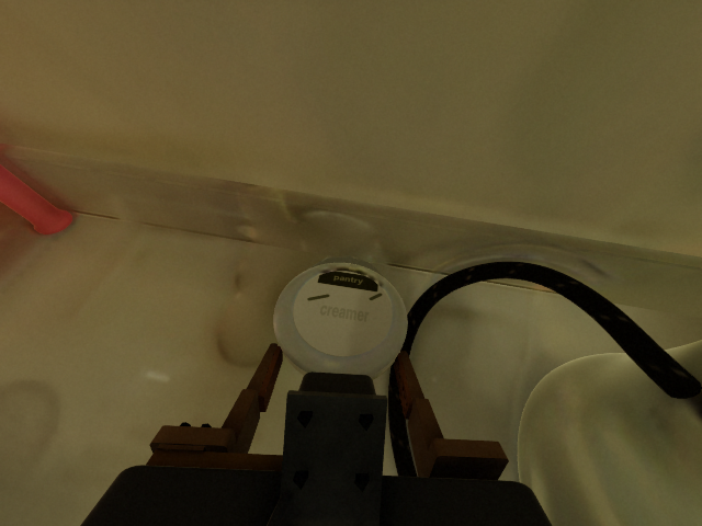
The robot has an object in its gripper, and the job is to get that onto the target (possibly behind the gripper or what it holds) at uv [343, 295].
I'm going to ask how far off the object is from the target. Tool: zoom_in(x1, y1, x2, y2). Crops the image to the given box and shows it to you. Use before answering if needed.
zoom_in(180, 160, 530, 510)
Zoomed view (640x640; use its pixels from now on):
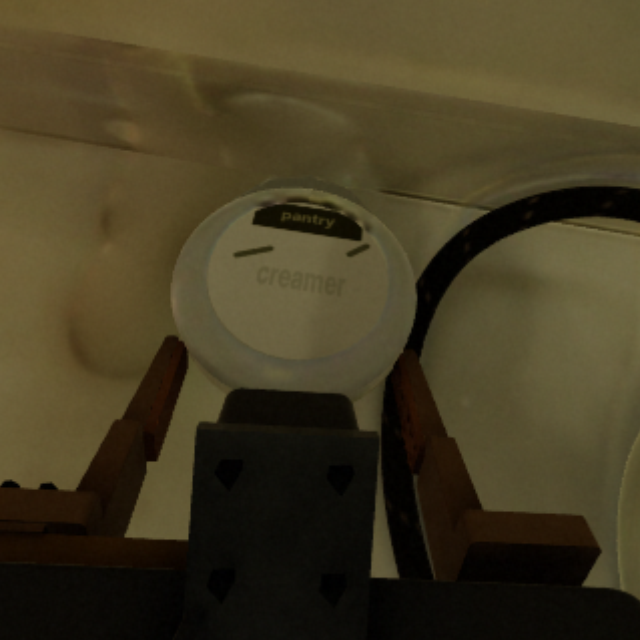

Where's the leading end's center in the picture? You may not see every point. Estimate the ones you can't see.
(296, 295)

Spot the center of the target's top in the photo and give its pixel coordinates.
(298, 248)

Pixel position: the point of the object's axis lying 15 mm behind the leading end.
(297, 275)

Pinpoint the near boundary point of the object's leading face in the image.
(284, 418)

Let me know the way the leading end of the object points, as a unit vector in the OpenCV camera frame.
[-0.07, 0.67, 0.74]

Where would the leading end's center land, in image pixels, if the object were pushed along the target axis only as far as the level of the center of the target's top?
(294, 309)

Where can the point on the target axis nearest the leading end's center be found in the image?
(300, 230)

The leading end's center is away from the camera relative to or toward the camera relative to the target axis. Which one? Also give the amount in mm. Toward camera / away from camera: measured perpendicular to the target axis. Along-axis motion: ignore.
Toward, 28.2 mm

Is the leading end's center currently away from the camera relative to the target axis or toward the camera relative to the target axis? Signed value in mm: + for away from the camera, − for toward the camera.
-28.2

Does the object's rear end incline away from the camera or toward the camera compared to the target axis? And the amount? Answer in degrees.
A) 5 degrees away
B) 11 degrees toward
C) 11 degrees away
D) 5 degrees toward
C

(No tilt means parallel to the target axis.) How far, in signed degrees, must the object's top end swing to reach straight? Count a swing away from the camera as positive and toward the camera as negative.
-11°
